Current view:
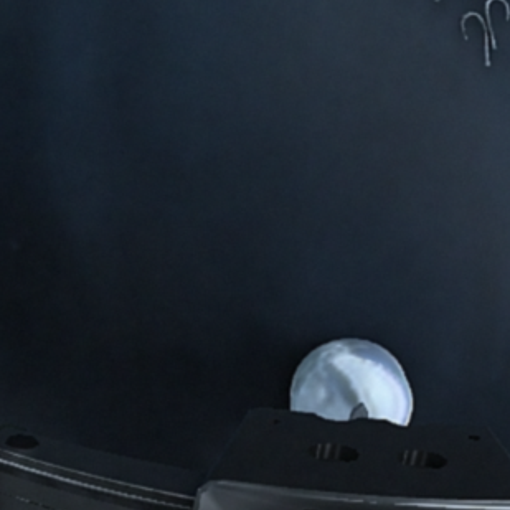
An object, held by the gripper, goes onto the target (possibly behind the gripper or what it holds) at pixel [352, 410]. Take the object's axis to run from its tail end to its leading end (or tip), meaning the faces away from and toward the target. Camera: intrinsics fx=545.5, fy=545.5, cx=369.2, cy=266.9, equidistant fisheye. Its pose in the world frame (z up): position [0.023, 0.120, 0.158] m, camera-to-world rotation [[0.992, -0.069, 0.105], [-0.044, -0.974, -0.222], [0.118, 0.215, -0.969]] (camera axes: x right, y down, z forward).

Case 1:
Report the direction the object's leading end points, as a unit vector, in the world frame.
[0.12, -0.01, -0.99]
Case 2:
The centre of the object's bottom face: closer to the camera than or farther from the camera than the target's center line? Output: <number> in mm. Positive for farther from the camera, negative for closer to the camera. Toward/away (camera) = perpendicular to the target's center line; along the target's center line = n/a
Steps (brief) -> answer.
Leading end at [354, 430], target at [352, 410]
Gap along the axis ≈ 7.6 mm
Pushed straight on, it lands at [352, 417]
Its miss has a component of 7.5 px farther from the camera
Scale that way ≈ 2.93 px/mm
Offset = 7.5 / 2.93 = 2.6 mm
Answer: 2.6
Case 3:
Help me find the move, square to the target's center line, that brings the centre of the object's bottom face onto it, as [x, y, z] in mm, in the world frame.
[0.2, 2.6, 0.0]
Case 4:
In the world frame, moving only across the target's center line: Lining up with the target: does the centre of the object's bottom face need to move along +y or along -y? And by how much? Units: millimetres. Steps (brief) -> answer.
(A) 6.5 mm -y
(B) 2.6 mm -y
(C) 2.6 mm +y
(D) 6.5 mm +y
Move right ≈ 0.5 mm, along [0.99, 0.11, 0.00]
Move farther from the camera ≈ -2.6 mm, along [0.11, -0.99, 0.00]
y: 0.5 × 0.11 + -2.6 × -0.99 = 2.6 mm
Answer: C
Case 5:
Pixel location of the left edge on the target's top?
[293, 420]
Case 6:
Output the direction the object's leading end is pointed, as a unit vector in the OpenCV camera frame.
[0.01, -0.21, 0.98]
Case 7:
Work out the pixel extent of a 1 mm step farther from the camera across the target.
3.0
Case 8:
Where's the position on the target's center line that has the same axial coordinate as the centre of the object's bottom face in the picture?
[354, 422]
